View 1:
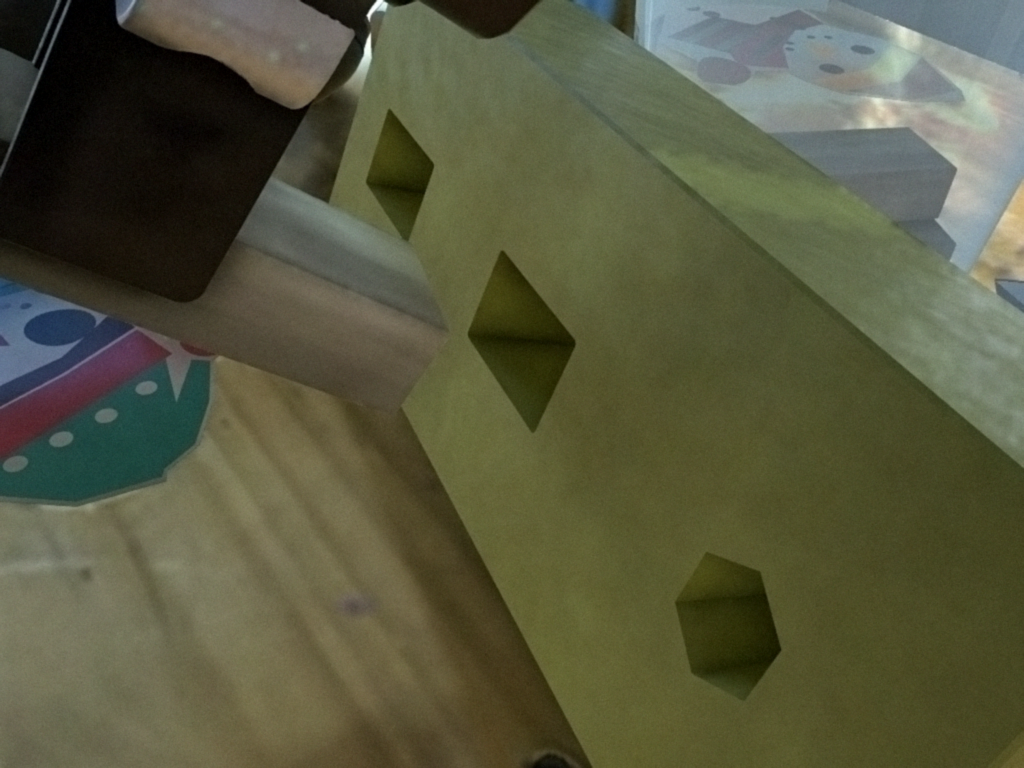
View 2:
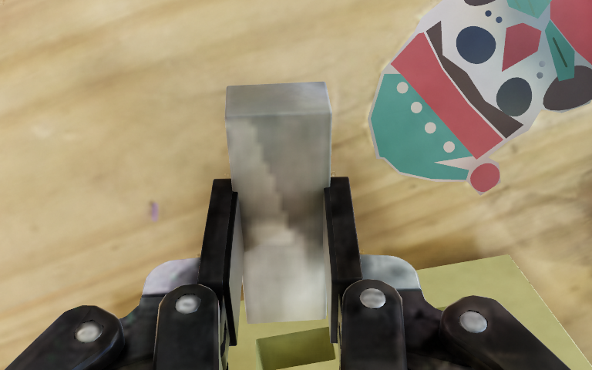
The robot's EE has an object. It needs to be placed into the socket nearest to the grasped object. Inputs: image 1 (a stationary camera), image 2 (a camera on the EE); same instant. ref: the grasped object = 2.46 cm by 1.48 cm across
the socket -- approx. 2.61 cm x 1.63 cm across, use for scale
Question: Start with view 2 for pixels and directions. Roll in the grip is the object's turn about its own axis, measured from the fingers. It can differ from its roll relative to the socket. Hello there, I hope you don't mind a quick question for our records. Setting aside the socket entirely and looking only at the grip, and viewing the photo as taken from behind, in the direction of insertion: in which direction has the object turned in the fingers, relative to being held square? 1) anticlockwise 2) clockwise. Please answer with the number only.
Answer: 1
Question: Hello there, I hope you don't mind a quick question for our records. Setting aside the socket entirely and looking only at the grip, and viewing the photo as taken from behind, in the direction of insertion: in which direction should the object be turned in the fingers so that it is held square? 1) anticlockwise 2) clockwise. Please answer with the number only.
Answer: 2
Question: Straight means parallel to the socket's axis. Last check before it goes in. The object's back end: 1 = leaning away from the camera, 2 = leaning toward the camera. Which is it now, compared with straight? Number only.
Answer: 2
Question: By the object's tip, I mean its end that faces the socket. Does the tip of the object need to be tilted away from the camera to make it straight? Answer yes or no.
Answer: no
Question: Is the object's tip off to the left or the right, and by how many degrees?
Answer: The left, 6°
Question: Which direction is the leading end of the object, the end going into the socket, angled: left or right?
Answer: left
